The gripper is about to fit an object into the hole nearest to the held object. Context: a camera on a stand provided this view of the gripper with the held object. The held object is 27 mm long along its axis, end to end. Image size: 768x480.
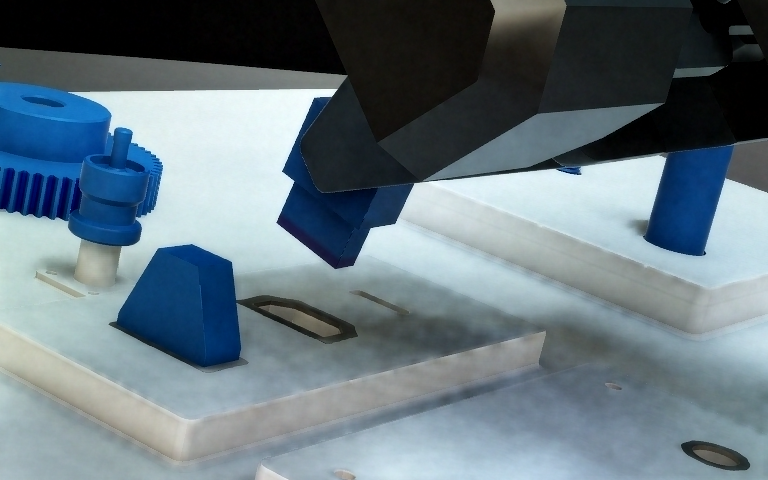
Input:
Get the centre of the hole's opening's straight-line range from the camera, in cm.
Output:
33.3 cm

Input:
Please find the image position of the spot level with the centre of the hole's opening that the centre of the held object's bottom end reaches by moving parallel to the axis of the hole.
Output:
(301,316)

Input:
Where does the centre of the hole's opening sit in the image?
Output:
(302,317)

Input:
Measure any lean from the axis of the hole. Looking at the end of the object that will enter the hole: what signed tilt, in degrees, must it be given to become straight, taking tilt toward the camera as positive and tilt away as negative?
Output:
9°

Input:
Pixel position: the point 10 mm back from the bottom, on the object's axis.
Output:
(337,200)

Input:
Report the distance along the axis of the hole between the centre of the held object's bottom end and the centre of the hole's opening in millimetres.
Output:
15.3 mm

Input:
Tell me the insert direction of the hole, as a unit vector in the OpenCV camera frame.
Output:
[-0.22, 0.94, 0.25]

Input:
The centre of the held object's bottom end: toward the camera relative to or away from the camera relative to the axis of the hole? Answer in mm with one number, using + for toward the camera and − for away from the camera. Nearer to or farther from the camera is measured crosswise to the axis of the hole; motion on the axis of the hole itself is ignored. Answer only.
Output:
0.0

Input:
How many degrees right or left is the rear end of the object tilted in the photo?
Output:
11° right.

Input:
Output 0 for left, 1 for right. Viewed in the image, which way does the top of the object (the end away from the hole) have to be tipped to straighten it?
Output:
0

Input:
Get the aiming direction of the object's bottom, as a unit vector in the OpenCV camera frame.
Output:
[-0.39, 0.83, 0.39]

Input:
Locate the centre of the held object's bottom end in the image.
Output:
(317,243)
